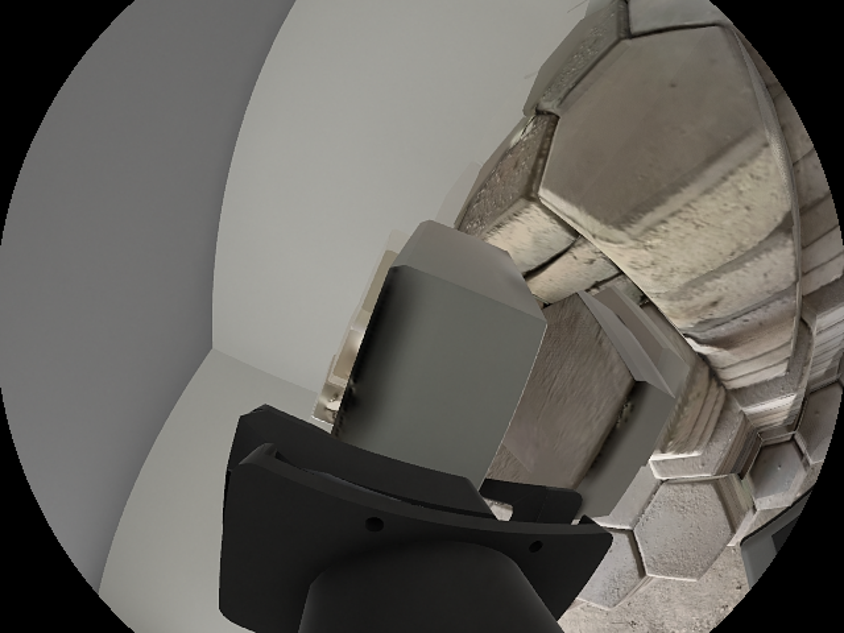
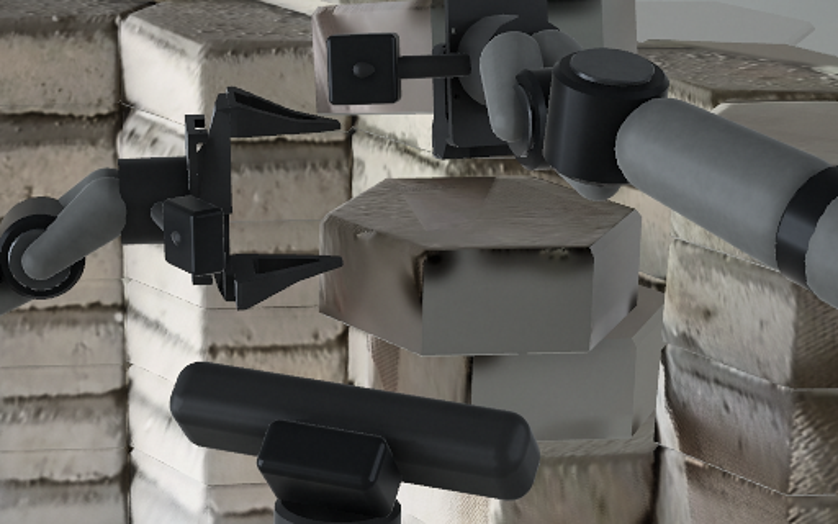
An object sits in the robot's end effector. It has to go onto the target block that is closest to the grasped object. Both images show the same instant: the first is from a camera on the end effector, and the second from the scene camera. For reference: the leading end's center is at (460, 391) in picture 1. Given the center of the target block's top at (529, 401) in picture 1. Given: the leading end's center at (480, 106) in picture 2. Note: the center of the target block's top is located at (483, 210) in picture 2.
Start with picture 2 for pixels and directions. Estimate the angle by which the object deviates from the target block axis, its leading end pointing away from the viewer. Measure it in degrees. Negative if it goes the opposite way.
-11
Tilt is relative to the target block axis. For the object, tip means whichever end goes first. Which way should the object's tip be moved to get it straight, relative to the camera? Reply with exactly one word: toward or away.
away
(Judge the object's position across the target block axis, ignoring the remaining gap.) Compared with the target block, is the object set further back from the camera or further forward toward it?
Further forward
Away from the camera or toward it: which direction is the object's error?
Toward the camera.
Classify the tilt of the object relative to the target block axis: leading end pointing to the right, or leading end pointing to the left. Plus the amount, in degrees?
Right, 5 degrees
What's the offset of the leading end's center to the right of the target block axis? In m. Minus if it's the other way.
-0.005
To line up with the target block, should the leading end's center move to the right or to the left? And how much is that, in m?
Right, 0.005 m
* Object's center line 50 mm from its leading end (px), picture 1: (397, 369)
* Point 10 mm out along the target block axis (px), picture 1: (521, 398)
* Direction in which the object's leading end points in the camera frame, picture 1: [0.93, 0.35, 0.07]
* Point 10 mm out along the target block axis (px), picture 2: (483, 196)
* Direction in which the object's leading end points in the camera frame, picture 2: [0.05, 0.99, 0.10]
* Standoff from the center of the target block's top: 0.077 m
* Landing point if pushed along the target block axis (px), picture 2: (476, 215)
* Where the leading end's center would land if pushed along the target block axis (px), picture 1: (532, 413)
